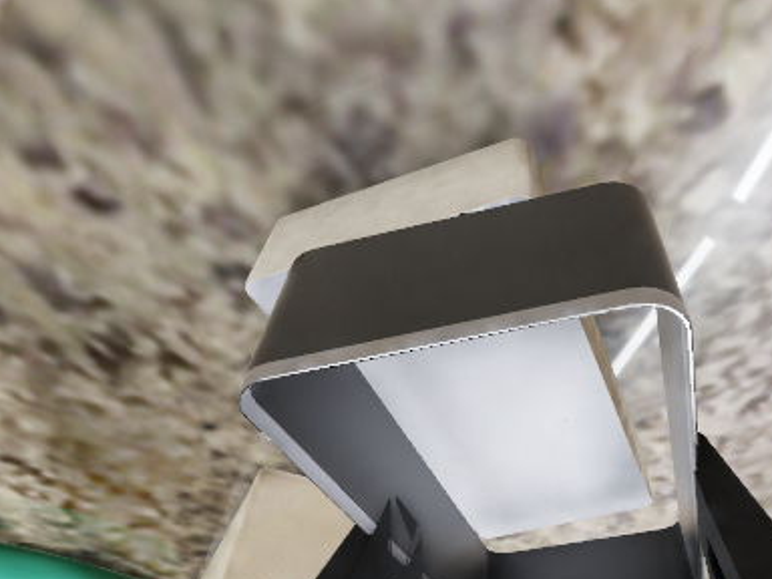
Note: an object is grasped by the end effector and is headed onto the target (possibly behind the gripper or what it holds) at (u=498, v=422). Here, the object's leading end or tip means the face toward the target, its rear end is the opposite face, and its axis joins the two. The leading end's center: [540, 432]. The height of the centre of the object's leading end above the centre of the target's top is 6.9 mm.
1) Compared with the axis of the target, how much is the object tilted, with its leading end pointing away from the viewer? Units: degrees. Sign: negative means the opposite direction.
0
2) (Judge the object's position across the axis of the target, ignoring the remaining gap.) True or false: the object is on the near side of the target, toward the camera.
True
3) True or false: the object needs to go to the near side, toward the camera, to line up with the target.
False
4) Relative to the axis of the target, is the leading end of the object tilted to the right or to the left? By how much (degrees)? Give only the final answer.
0 degrees
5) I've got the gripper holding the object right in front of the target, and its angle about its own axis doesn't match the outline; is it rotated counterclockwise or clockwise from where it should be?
It's rotated 5° clockwise from where it should be.
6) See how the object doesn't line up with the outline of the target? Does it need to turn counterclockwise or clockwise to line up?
counterclockwise
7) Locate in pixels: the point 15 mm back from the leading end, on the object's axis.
[544, 501]
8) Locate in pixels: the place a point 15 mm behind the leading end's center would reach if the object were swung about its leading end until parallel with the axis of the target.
[544, 501]
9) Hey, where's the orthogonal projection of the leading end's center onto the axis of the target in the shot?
[498, 450]
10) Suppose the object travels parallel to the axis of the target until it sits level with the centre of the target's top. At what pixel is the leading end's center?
[538, 404]
